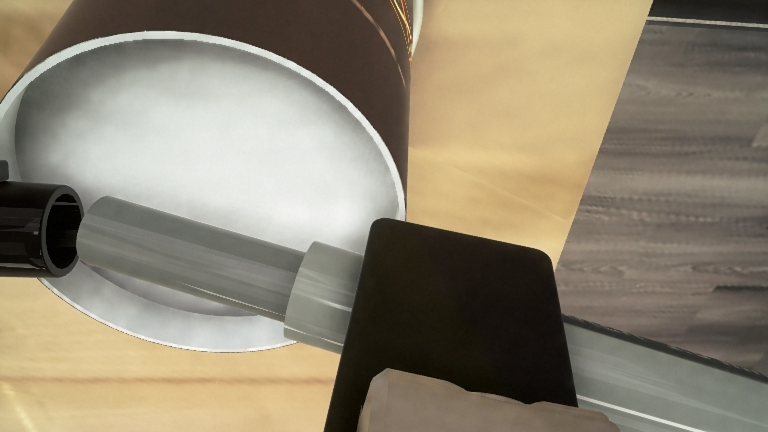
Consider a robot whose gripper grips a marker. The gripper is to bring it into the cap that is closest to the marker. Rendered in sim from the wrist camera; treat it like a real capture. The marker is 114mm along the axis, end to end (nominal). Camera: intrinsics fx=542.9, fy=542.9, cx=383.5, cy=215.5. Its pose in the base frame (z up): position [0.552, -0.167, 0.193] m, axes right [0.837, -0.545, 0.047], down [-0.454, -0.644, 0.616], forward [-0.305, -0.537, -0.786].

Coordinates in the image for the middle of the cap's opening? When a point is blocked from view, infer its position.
(65, 231)
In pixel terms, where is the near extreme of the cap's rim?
(45, 230)
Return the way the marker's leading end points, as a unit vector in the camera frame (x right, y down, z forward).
[-0.96, -0.27, 0.06]
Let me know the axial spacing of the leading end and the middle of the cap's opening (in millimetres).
7.1 mm
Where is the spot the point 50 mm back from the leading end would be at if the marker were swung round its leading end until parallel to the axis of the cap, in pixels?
(485, 243)
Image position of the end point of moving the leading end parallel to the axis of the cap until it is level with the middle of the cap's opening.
(40, 227)
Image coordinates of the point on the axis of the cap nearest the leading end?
(119, 232)
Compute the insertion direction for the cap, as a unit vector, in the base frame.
[-0.78, 0.63, 0.01]
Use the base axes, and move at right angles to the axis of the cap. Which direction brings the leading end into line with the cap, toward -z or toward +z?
-z
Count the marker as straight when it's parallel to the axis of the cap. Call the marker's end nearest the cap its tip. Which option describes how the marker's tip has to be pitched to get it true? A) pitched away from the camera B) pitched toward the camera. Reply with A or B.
B
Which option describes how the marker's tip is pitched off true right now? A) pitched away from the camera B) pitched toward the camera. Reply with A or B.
A
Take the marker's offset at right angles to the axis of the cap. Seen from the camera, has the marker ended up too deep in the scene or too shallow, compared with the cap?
Too shallow
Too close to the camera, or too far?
Too close.
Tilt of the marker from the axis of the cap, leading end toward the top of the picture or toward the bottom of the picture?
up
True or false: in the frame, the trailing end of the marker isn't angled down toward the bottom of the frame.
False
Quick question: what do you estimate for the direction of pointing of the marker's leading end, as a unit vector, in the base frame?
[-0.70, 0.67, -0.26]
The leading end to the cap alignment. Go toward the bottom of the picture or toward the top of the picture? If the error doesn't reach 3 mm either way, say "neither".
neither
